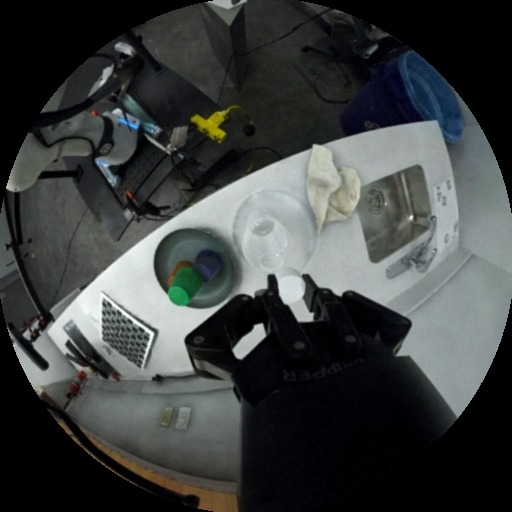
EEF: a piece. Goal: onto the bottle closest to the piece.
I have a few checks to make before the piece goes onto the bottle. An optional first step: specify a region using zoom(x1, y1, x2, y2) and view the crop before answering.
zoom(230, 220, 330, 320)
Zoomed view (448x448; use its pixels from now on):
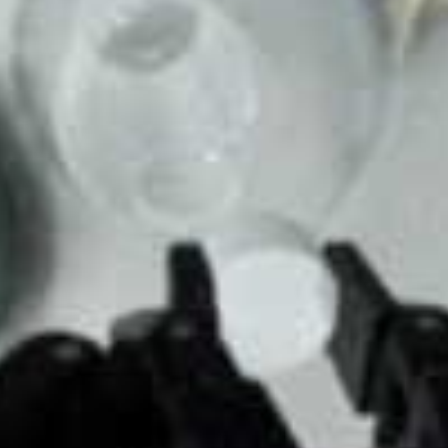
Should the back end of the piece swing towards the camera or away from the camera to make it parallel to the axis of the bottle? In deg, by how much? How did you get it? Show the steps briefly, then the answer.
If it were straight, the piece would be seen about 29° from end-on
It's seen about 30° from end-on
Its back end leans 30 - 29 = 1° away from the camera, so its leading end points towards the camera
So: towards, 1°
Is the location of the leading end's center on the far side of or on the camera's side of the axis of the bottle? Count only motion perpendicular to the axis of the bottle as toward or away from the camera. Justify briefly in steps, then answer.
Leading end at (256, 273), bottle at (181, 170)
Gap along the axis ≈ 39.4 mm
Pushed straight on, it lands at (230, 204)
Its miss has a component of 47.9 px away from the camera
Scale that way ≈ 3.53 px/mm
Offset = 47.9 / 3.53 = 13.6 mm
So: far side
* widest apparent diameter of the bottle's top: 127 px
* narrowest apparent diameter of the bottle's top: 118 px
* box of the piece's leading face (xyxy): [189, 212, 321, 329]
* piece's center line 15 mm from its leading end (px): (268, 308)
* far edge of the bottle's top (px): (199, 225)
